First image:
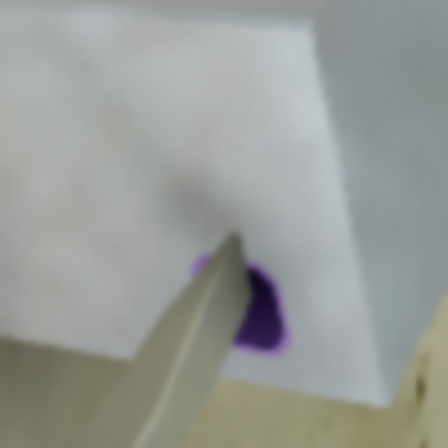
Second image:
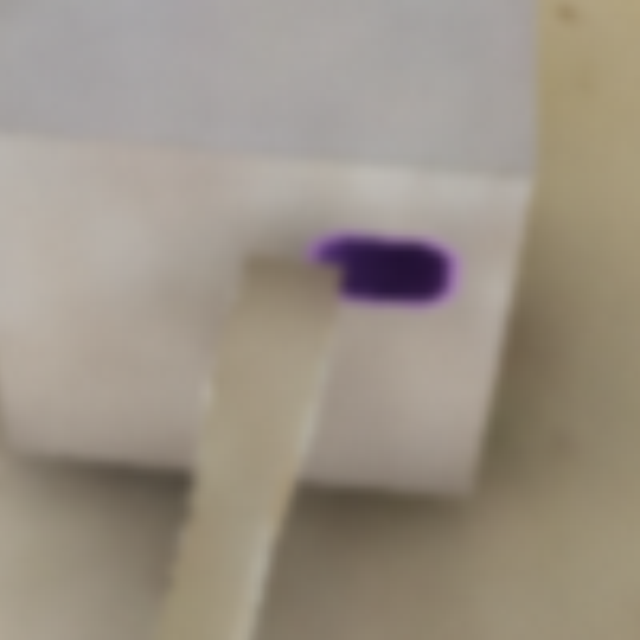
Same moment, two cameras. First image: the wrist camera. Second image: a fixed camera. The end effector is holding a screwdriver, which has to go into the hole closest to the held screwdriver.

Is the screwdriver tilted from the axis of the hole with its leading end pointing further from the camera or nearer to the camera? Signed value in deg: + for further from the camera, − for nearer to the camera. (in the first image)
+5
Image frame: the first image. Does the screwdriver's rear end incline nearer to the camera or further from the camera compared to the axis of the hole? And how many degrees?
Nearer, 5°
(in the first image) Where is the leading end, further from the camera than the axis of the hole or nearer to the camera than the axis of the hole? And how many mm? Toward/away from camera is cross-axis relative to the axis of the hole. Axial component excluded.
Nearer, 7.1 mm
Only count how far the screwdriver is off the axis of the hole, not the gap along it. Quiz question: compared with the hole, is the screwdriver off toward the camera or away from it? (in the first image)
Toward it
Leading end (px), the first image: (242, 265)
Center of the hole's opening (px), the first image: (240, 306)
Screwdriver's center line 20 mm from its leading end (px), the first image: (157, 399)
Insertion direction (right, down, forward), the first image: [0.49, -0.57, 0.65]
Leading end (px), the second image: (295, 263)
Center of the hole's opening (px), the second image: (383, 271)
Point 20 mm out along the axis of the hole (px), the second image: (362, 487)
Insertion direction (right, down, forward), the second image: [0.16, -0.73, 0.67]
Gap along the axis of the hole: 1.6 mm
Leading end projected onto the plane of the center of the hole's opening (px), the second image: (297, 246)
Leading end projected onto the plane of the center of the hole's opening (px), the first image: (248, 254)
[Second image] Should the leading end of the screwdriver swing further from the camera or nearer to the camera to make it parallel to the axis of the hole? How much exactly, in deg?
Nearer, 2°
